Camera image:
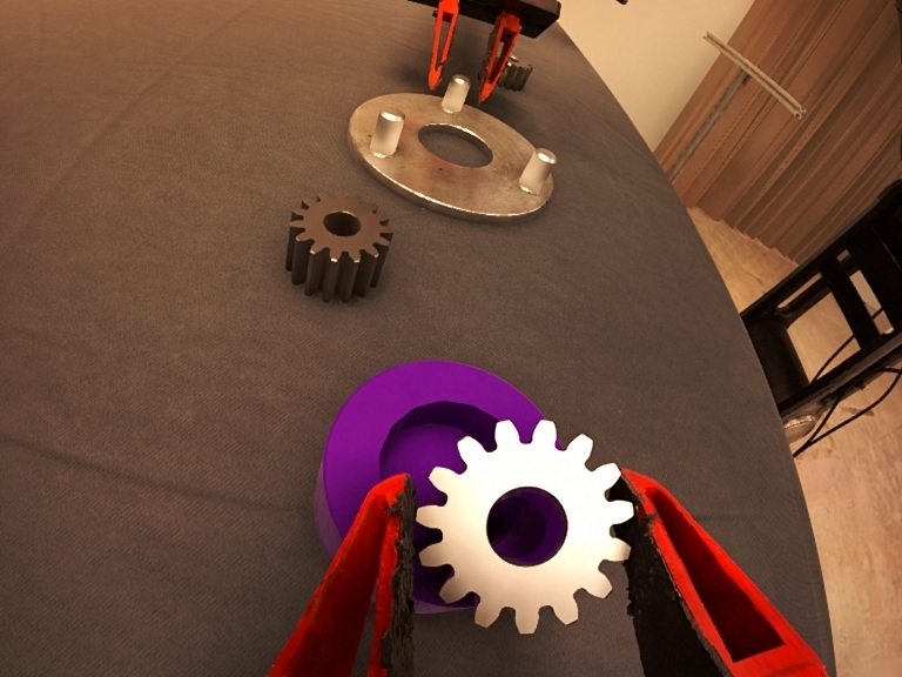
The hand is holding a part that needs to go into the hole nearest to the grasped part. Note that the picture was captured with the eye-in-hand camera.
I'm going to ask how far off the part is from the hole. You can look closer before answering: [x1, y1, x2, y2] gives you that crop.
[260, 187, 750, 677]
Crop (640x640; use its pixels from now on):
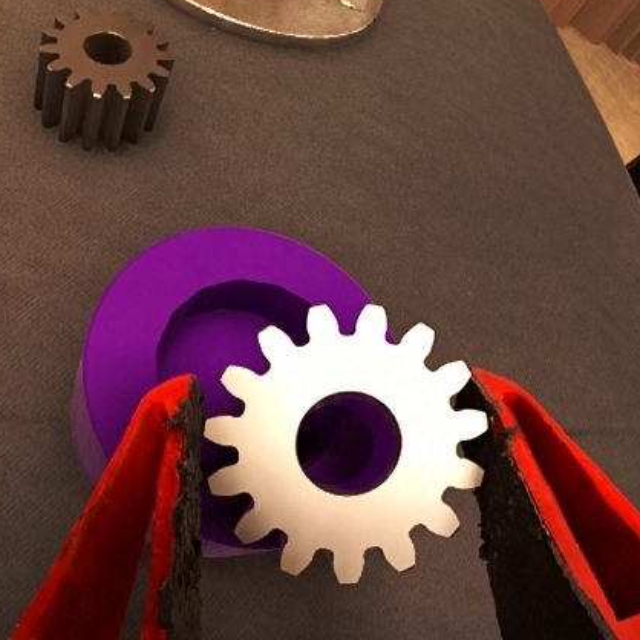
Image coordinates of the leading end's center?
[333, 445]
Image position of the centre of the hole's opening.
[260, 373]
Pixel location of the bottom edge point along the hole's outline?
[260, 477]
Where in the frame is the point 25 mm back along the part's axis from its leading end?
[348, 443]
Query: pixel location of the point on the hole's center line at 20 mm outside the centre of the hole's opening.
[298, 336]
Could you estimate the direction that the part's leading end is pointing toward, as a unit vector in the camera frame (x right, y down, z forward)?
[0.05, 0.40, 0.91]
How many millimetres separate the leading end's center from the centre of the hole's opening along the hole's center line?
10.5 mm
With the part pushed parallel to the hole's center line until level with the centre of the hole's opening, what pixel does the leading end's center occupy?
[310, 456]
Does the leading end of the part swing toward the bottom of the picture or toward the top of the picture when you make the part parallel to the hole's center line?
down
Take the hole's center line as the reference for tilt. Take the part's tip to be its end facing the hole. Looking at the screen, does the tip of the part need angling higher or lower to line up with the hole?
Lower
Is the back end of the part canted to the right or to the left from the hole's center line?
left
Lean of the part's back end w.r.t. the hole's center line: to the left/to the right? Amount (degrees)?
left, 21°
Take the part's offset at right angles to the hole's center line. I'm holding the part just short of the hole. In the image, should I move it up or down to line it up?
up
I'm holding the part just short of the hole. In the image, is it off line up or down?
down
